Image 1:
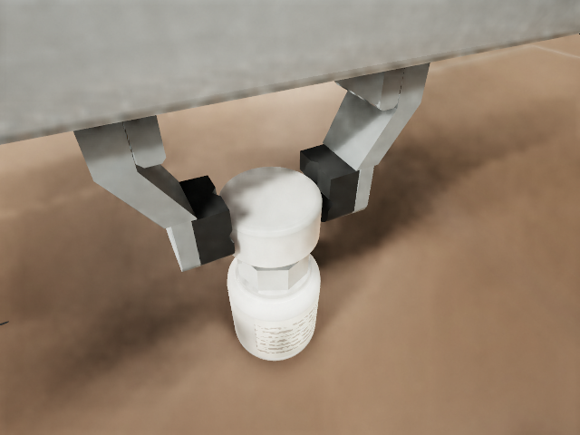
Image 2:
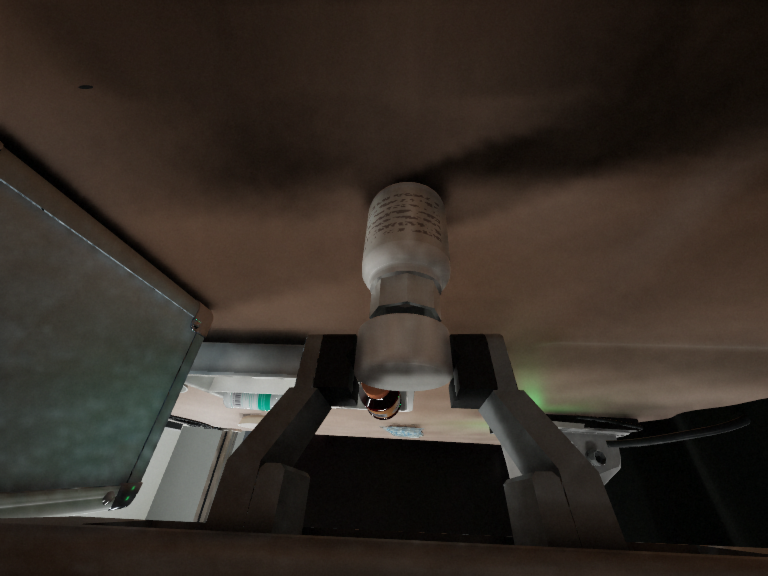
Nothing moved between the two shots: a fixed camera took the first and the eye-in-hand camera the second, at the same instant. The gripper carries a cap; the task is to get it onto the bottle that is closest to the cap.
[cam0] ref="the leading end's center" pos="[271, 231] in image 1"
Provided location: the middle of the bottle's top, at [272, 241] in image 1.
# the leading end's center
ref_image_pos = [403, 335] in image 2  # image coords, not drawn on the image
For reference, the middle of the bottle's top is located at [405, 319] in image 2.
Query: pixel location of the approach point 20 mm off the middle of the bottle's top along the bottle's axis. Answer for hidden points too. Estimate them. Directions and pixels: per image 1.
[271, 195]
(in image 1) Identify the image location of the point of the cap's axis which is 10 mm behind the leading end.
[270, 206]
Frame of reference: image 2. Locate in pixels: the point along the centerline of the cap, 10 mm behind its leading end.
[402, 365]
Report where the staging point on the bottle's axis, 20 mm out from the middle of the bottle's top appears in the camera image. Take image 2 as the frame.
[404, 379]
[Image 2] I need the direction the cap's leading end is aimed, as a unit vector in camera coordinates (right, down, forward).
[0.05, -0.82, 0.57]
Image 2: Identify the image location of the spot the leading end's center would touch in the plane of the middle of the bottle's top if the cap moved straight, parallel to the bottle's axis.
[403, 319]
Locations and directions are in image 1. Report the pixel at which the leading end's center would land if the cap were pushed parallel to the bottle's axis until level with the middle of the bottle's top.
[271, 242]
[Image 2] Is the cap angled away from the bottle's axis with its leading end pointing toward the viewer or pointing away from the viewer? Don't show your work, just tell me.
Away
